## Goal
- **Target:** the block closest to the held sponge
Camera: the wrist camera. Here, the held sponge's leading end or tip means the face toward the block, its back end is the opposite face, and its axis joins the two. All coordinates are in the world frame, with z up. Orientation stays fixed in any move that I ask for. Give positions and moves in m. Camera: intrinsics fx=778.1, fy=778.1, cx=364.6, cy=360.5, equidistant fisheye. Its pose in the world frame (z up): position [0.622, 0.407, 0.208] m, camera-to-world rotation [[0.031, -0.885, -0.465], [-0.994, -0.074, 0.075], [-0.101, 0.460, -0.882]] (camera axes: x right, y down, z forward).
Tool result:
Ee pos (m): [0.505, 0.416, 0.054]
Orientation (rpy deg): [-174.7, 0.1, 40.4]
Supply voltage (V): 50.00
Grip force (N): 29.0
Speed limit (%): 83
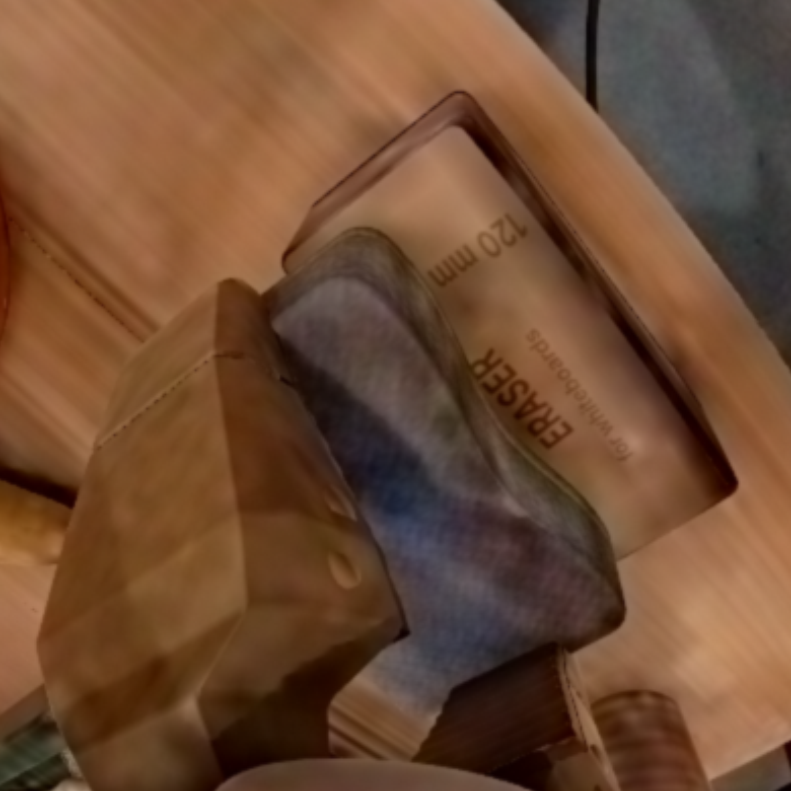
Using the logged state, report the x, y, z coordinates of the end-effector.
[0.505, 0.416, 0.054]
